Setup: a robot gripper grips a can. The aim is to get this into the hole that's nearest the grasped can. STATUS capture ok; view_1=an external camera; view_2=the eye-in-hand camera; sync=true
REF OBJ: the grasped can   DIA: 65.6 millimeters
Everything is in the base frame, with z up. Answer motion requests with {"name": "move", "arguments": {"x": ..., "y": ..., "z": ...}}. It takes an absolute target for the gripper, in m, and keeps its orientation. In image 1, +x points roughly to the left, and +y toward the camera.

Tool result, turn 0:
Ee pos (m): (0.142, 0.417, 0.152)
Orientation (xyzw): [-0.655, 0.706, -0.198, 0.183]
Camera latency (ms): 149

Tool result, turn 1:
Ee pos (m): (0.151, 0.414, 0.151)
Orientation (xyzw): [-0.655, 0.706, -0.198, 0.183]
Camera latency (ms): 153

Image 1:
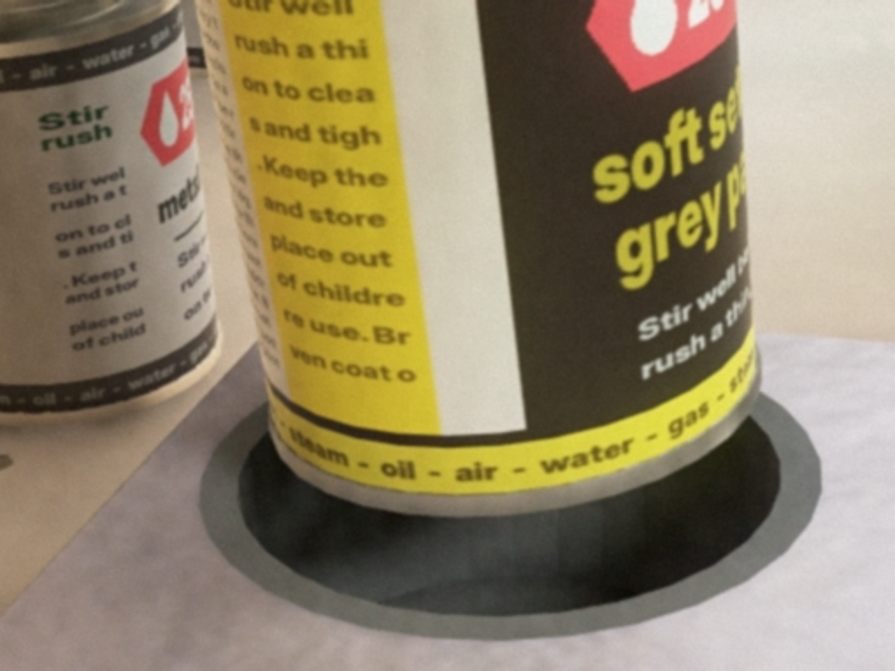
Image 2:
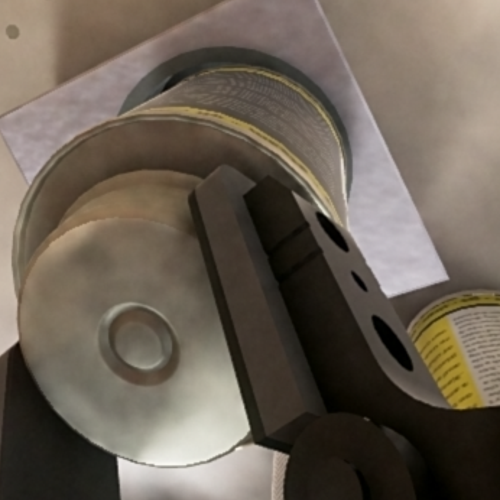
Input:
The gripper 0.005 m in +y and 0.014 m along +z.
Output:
{"name": "move", "arguments": {"x": 0.151, "y": 0.419, "z": 0.165}}

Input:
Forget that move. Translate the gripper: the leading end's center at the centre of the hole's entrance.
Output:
{"name": "move", "arguments": {"x": 0.153, "y": 0.420, "z": 0.143}}

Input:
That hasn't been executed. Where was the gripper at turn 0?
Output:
(0.142, 0.417, 0.152)

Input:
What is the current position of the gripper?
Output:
(0.151, 0.414, 0.151)
